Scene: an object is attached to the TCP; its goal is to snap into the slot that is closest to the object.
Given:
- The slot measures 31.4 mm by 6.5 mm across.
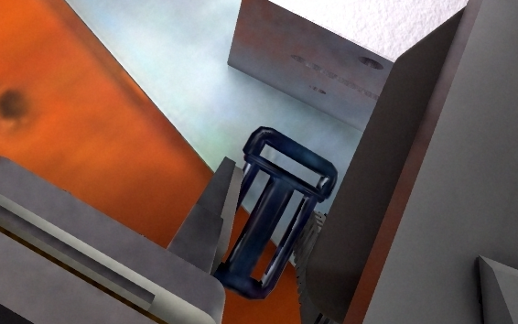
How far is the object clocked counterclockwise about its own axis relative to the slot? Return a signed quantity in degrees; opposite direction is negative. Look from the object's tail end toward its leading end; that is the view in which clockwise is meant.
-11

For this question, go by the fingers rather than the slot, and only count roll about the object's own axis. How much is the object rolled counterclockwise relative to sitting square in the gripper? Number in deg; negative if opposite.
-12

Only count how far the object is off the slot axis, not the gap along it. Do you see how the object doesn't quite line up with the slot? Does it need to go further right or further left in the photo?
It needs to go further right.

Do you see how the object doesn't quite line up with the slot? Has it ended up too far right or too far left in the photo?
It's ended up too far left.

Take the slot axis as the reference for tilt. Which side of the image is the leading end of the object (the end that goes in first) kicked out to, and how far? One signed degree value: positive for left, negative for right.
-3°

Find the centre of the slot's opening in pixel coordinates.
[338, 79]

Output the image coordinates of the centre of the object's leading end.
[301, 145]

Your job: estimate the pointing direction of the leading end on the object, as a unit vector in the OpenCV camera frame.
[0.49, -0.85, 0.19]

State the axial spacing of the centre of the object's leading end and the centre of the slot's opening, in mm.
22.0

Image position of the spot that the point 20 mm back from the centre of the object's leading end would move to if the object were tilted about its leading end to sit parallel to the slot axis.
[272, 210]

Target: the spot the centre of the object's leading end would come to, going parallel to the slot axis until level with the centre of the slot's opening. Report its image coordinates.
[332, 78]
